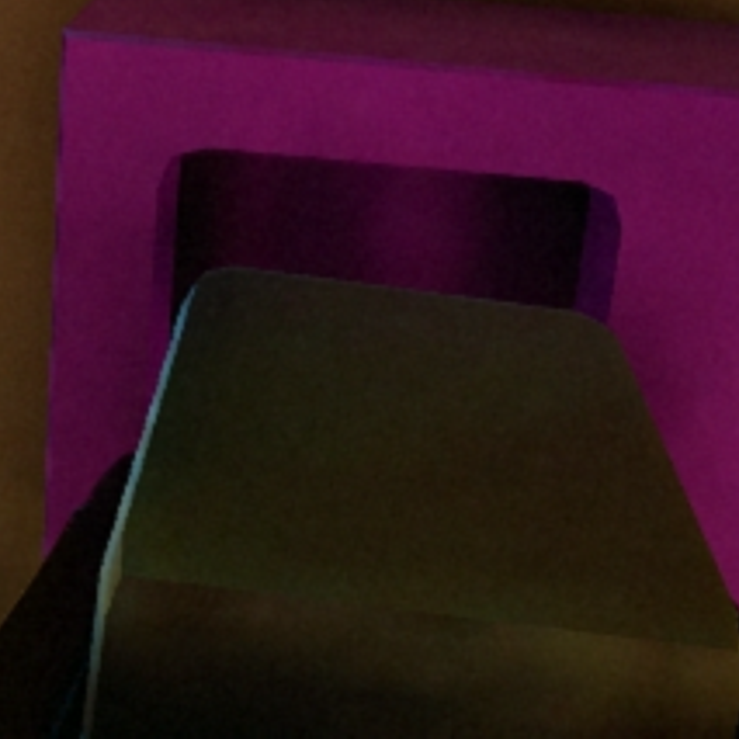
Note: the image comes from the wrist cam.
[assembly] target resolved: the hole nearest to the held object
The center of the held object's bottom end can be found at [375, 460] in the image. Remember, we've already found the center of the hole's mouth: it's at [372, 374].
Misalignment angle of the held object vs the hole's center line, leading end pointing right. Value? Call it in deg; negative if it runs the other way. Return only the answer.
-1

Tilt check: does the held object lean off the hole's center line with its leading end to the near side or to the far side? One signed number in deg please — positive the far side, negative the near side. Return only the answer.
0

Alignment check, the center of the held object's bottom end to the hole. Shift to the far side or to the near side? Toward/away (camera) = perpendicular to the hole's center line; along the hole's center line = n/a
Near side

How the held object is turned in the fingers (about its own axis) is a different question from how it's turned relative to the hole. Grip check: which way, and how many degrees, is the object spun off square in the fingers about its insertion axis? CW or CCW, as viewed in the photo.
CW 9°

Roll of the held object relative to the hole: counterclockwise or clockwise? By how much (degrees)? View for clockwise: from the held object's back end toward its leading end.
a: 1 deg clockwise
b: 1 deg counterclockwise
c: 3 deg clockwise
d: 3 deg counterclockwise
c
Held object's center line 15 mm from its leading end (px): [379, 597]
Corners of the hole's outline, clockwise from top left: [160, 143], [629, 185], [567, 586], [136, 548]
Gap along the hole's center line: 3.5 mm
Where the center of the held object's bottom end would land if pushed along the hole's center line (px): [375, 433]
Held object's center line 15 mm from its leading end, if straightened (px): [377, 598]
